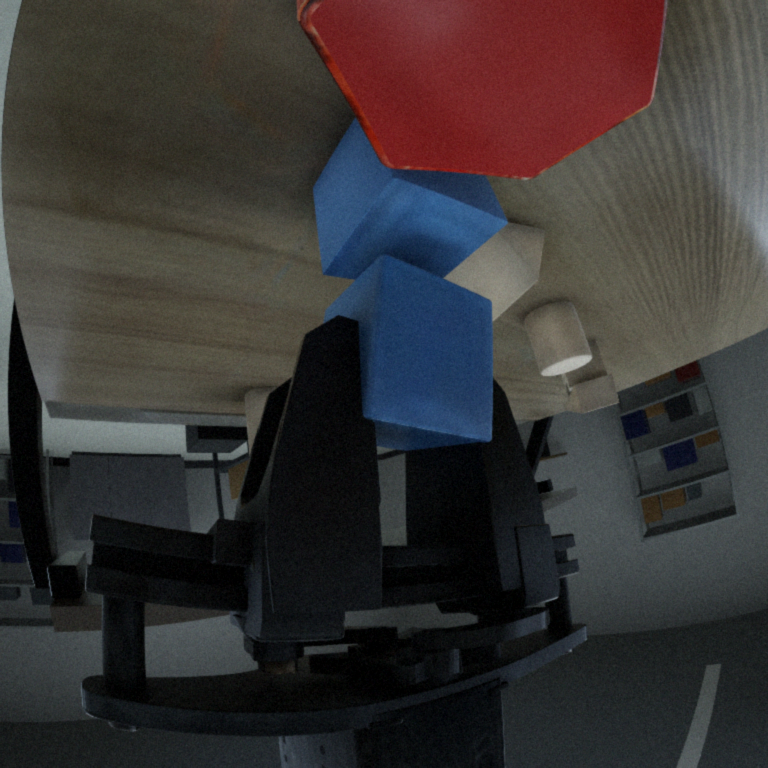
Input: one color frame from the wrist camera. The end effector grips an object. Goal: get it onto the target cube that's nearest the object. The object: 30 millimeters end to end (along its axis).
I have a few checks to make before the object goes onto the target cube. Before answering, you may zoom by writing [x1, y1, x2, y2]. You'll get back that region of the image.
[200, 150, 570, 520]
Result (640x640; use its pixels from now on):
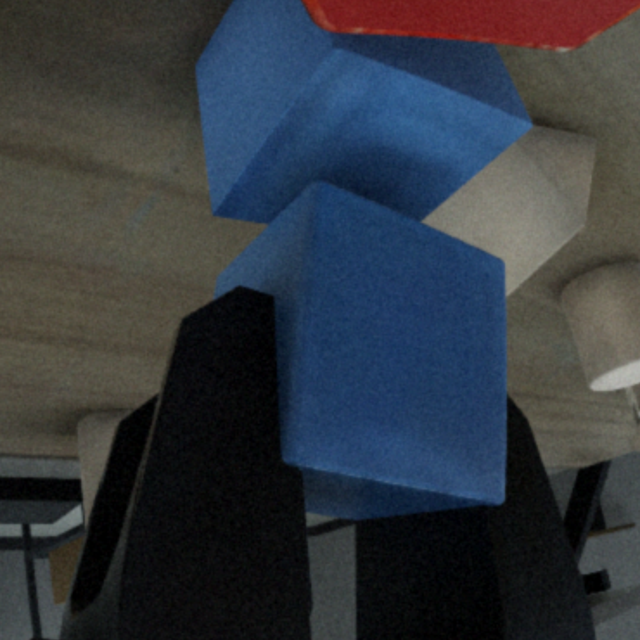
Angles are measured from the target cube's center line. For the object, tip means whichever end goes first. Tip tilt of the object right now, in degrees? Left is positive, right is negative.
-15°
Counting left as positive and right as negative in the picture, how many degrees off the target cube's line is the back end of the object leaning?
15°
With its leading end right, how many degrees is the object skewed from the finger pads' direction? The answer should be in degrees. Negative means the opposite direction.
1
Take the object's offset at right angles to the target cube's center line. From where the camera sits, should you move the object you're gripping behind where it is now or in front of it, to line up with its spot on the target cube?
In front
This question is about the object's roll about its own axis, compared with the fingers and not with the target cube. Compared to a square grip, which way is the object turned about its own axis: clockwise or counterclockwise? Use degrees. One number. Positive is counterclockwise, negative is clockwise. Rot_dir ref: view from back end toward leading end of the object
1
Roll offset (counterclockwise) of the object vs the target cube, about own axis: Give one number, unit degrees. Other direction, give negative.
1
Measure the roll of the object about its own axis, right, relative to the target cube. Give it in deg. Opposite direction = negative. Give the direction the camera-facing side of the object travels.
-1
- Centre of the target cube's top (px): (370, 167)
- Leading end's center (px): (353, 265)
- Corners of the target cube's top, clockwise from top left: (335, 46), (536, 126), (392, 248), (209, 217)
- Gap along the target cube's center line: 8 mm
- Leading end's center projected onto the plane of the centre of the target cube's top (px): (342, 216)
